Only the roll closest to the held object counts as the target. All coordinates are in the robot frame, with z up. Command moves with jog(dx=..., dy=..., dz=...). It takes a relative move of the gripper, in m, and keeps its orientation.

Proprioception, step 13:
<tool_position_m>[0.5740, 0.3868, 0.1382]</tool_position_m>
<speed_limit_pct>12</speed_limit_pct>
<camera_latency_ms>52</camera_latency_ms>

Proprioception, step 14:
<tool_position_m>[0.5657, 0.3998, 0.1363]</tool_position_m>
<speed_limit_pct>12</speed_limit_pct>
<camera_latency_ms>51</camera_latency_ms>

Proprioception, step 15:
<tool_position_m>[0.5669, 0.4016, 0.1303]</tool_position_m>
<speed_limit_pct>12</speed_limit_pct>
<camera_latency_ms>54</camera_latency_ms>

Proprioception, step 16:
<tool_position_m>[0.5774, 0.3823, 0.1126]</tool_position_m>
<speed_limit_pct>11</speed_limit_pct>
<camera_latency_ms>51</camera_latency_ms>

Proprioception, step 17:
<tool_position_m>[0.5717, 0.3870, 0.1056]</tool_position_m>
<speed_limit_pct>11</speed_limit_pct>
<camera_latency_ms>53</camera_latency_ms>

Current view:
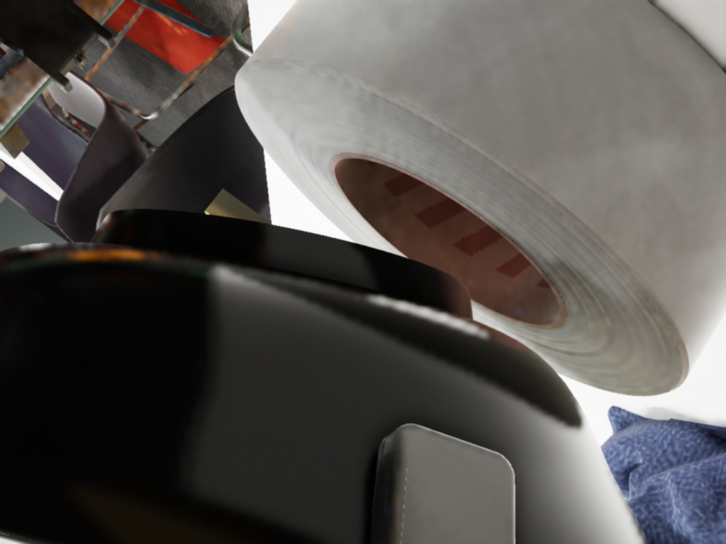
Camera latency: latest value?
53 ms
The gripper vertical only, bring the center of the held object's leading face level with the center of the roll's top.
jog(dx=0.0000, dy=0.0000, dz=-0.0305)
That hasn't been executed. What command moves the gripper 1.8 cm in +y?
jog(dx=0.0000, dy=0.0180, dz=0.0000)
